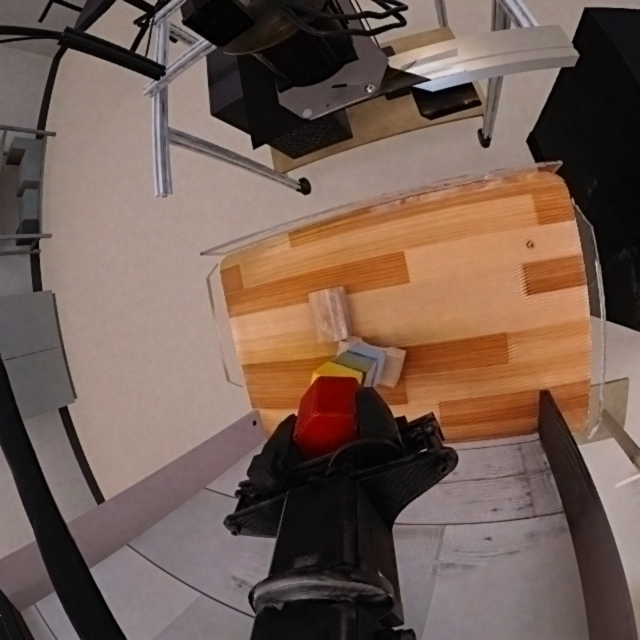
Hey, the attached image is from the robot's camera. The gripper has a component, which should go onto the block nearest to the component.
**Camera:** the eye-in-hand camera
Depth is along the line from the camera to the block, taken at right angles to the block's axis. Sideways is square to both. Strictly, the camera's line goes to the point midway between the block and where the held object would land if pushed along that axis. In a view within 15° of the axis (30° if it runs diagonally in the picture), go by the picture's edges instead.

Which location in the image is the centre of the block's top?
(326,398)
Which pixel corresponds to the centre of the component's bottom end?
(335,402)
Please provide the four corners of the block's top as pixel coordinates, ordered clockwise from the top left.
(311,372), (350,386), (340,423), (304,409)
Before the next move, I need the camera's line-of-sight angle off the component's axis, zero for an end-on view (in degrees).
31
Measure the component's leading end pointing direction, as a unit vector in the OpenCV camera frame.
[0.05, -0.28, 0.96]
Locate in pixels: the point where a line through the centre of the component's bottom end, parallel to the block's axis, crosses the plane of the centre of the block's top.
(343,394)
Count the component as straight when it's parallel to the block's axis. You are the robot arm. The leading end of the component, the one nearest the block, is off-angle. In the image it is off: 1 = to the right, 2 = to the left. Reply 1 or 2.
2
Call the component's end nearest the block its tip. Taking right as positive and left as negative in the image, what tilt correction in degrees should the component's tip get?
20°
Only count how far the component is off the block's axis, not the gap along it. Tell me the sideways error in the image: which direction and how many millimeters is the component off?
Right, 6.1 mm
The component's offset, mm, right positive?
6.1 mm
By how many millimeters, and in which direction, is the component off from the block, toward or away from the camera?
11.6 mm toward the camera
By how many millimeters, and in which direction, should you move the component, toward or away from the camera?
11.6 mm away from the camera
